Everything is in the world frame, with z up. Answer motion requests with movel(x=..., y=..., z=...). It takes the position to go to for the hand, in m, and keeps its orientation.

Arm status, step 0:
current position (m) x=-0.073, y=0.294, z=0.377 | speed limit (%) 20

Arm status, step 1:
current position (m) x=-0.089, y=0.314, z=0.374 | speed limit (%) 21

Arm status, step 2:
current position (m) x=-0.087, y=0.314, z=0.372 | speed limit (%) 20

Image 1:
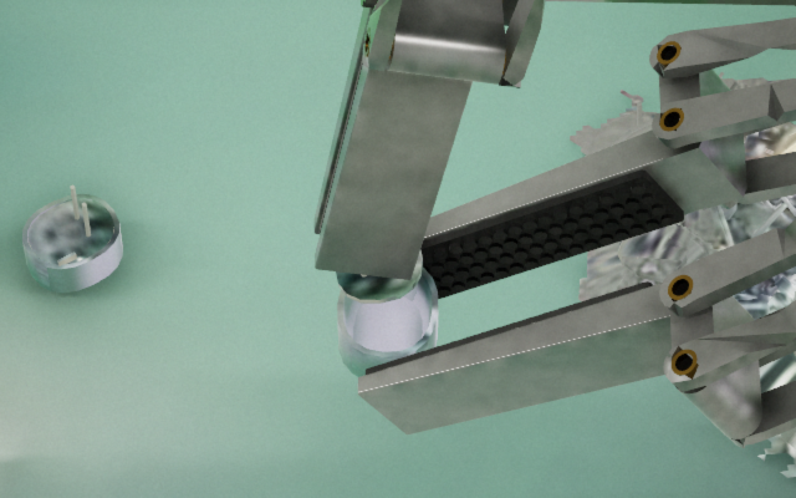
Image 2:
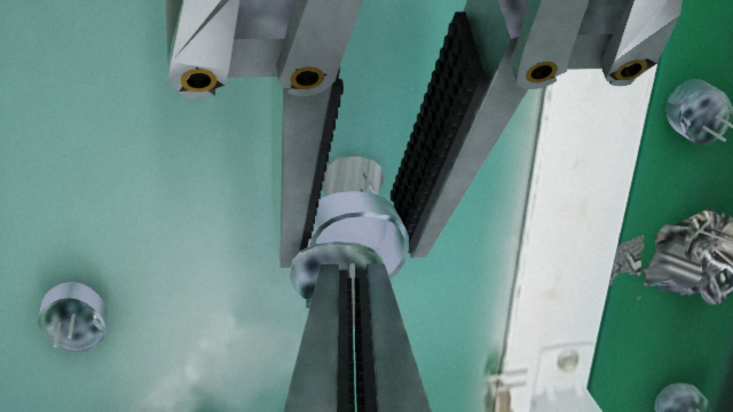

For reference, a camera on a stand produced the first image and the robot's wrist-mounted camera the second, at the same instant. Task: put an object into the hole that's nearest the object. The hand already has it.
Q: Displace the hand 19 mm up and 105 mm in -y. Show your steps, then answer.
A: Now at x=-0.087, y=0.314, z=0.372
Move by x=0.000, y=-0.105, z=0.019
x: -0.087 + 0.000 = -0.087
y: 0.314 - 0.105 = 0.209
z: 0.372 + 0.019 = 0.391
Answer: movel(x=-0.087, y=0.209, z=0.391)
